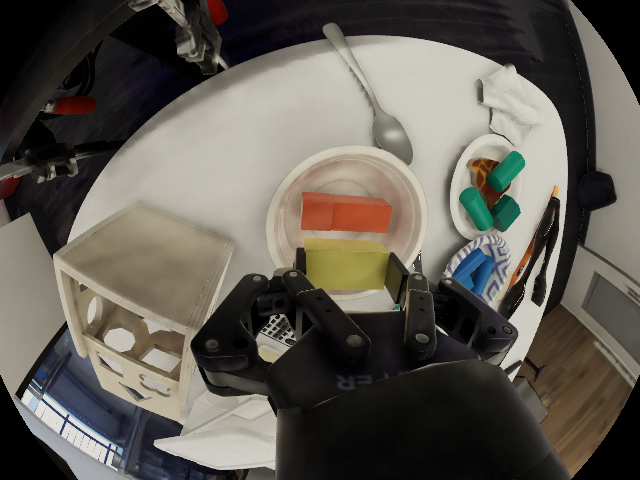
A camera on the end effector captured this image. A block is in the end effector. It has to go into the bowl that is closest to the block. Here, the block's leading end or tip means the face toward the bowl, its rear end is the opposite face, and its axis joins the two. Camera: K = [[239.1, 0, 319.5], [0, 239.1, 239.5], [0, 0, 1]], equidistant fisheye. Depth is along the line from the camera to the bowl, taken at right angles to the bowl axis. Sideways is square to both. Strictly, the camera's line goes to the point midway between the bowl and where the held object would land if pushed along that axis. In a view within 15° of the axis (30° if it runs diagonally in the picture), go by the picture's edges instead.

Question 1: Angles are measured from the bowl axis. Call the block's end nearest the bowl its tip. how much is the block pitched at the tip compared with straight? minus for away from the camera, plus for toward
-9°
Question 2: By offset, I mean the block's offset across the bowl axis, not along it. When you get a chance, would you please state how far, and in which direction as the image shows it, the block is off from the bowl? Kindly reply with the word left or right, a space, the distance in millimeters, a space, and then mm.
left 18.9 mm
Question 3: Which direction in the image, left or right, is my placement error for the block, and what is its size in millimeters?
Left, 18.9 mm
